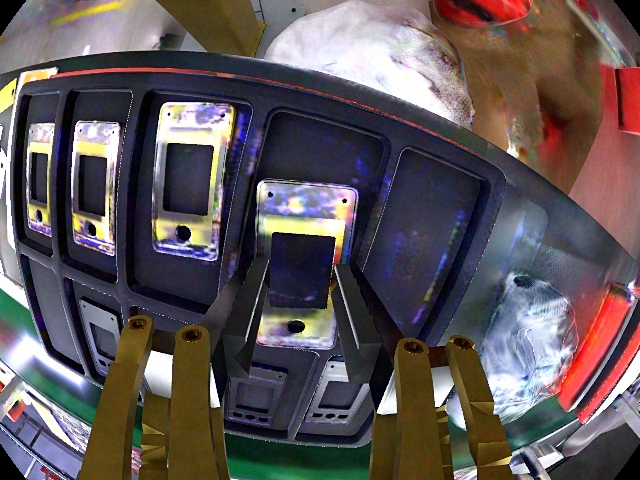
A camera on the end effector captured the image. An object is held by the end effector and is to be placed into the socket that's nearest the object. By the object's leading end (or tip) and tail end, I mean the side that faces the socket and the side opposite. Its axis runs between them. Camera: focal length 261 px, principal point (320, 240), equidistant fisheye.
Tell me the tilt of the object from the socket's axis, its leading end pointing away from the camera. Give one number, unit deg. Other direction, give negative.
1
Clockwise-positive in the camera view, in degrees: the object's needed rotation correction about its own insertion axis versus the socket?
9°
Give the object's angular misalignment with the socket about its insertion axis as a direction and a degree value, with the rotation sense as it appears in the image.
anticlockwise 9 deg
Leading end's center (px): (300, 272)
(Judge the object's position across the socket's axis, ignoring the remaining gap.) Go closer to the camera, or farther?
Closer.
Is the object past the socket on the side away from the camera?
Yes
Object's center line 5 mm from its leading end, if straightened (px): (300, 276)
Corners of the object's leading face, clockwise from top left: (259, 177), (358, 186), (333, 344), (256, 339)
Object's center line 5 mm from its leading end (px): (300, 276)
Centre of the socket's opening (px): (301, 239)
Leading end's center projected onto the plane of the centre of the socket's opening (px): (300, 260)
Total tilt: 1°
